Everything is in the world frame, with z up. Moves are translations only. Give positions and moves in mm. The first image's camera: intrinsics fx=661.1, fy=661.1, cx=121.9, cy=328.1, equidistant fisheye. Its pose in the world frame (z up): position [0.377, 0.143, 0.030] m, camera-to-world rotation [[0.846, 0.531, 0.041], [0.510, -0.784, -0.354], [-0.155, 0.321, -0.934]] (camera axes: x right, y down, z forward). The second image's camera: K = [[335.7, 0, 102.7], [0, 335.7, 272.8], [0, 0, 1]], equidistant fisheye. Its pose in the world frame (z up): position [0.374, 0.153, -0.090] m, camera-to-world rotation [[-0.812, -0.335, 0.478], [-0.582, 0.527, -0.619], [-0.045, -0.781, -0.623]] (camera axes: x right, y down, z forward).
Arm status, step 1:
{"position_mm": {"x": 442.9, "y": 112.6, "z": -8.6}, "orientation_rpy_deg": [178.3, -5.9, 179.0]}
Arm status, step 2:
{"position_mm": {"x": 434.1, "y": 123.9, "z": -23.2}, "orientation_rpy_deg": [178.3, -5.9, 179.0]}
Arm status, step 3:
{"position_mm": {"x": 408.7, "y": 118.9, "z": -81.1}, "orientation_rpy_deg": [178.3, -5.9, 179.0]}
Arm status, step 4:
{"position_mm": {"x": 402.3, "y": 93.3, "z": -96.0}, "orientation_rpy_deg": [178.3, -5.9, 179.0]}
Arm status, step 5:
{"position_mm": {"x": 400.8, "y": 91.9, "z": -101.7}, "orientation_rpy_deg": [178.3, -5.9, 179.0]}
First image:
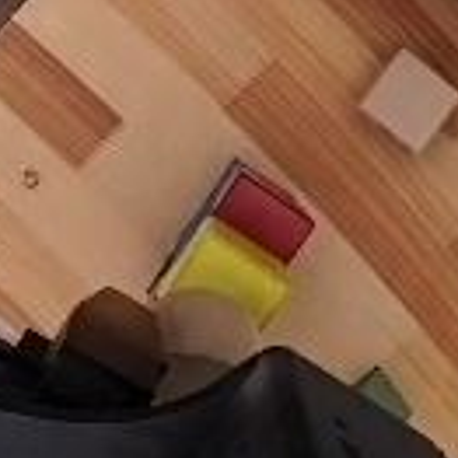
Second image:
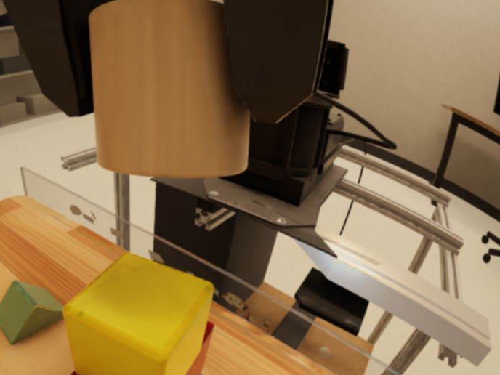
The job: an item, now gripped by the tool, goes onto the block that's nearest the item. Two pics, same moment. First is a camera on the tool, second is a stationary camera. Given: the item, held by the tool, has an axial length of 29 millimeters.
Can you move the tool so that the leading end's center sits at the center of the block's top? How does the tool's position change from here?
{"x": 4.1, "y": 3.2, "z": -33.5}
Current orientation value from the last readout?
[178.3, -5.9, 179.0]
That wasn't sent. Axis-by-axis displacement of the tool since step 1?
{"x": -42.1, "y": -20.7, "z": -93.1}
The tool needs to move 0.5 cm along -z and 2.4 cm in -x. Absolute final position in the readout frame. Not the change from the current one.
{"x": 376.8, "y": 91.9, "z": -106.7}
